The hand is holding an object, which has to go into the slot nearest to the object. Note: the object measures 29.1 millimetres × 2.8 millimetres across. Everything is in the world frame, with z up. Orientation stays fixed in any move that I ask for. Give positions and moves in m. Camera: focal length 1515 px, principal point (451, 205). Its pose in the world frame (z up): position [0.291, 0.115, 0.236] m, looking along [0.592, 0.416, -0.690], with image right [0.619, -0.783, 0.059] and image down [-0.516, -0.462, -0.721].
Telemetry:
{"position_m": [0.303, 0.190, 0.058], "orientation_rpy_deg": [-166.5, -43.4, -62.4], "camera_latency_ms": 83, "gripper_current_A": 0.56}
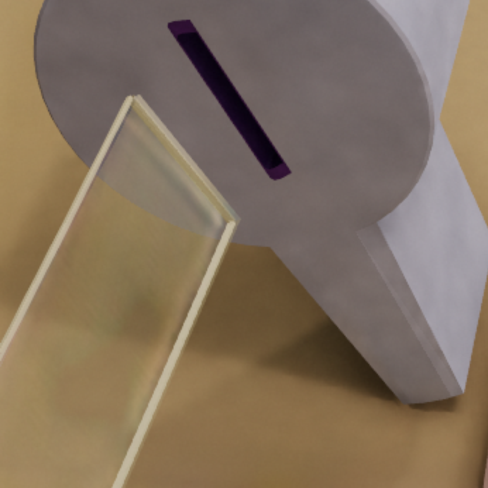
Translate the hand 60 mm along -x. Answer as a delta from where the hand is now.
[-0.060, 0.000, 0.000]
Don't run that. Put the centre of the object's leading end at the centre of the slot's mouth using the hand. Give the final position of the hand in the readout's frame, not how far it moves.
[0.312, 0.188, 0.065]
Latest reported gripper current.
0.56 A
